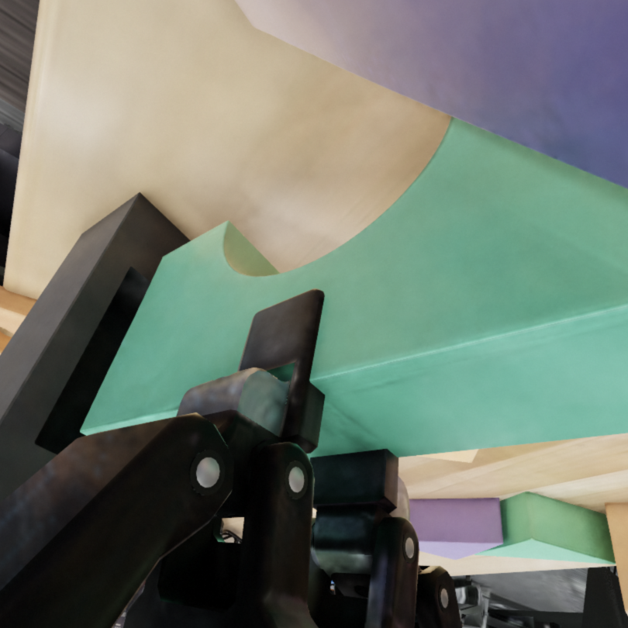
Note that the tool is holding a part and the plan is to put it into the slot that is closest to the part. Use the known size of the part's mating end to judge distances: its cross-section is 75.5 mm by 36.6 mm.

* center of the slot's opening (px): (131, 370)
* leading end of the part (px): (165, 360)
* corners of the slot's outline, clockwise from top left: (130, 265), (197, 321), (132, 490), (33, 443)
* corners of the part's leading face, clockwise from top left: (162, 255), (225, 310), (169, 478), (77, 432)
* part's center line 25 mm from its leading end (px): (212, 344)
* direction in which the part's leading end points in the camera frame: [-0.78, 0.24, 0.58]
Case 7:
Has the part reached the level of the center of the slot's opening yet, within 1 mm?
no
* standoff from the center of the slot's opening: 12.1 mm
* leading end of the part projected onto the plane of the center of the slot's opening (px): (145, 367)
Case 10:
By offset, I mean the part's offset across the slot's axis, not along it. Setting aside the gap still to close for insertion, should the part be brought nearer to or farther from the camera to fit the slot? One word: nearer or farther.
nearer
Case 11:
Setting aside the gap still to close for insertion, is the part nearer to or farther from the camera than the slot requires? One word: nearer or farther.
farther
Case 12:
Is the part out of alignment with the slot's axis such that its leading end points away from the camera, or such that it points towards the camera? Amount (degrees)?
0°
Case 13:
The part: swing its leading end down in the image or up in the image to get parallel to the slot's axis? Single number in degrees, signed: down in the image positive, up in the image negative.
0
